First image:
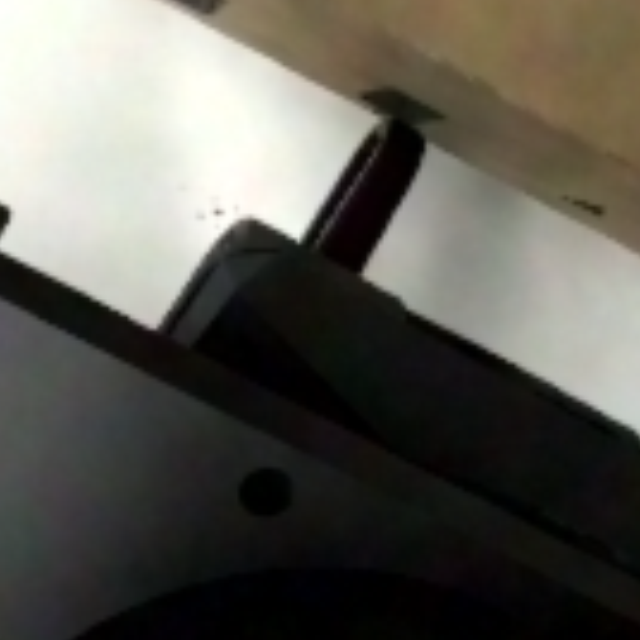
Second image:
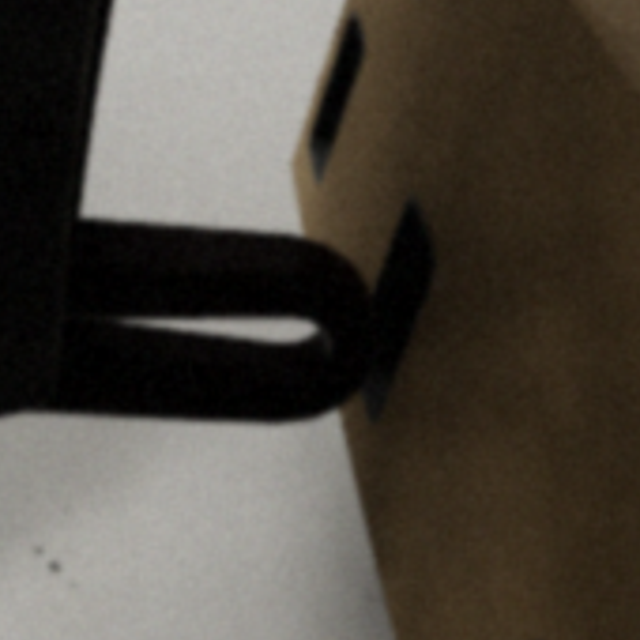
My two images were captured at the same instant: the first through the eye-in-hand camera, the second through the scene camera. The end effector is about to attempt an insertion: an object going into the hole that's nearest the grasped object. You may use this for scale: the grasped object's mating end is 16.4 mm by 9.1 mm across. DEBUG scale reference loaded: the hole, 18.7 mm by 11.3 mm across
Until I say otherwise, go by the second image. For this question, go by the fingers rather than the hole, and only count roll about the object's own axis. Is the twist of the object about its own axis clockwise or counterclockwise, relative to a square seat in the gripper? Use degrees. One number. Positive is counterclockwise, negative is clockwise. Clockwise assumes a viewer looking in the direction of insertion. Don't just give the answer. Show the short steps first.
Across its leading end, its midline runs from [368, 374] to [381, 296]
Square in the fingers, that would run from [368, 374] to [381, 295]
So it's rolled about 1° clockwise
Answer: -1
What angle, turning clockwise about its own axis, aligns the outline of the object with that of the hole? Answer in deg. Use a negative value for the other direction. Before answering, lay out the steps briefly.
Across its leading end, its midline runs from [368, 374] to [381, 296]
Matched to the hole, that would run from [367, 373] to [381, 296]
So it's rolled about 1° counterclockwise
Answer: 1
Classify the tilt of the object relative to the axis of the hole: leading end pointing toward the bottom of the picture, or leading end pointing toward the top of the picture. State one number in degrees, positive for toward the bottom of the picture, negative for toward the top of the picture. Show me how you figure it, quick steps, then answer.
Leading end at [374, 336]
20 mm back along its center line: [152, 323]
If it were straight, that would be at [155, 307]
The difference has a component of 17.0 px toward the bottom of the picture
At about 11.76 px/mm, that's 17.0 / 11.76 = 1.4 mm
Its back end leans asin(1.4 / 20) = 4° that way, so its leading end points toward the top of the picture
Answer: -4
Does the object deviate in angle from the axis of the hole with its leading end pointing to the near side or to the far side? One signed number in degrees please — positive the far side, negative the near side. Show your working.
If it were straight, the object would be seen about 72° from end-on
It's seen about 80° from end-on
Its back end leans 80 - 72 = 8° to the far side, so its leading end points to the near side
Answer: -8
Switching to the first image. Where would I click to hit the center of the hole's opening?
[400, 106]
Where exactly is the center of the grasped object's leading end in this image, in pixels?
[408, 123]
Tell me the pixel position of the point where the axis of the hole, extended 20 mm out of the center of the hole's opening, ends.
[352, 212]
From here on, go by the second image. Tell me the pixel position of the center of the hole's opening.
[391, 311]
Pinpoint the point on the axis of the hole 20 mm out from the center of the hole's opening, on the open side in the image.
[178, 281]
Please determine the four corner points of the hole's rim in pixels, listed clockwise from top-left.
[411, 194], [435, 267], [374, 427], [354, 348]
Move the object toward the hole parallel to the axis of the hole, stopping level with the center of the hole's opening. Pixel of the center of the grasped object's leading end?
[393, 338]
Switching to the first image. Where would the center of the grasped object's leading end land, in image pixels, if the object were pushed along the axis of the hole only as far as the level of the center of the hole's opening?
[412, 114]
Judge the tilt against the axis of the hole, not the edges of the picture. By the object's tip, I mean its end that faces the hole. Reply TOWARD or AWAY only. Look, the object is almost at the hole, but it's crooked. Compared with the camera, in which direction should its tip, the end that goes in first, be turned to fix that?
AWAY
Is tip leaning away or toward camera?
toward
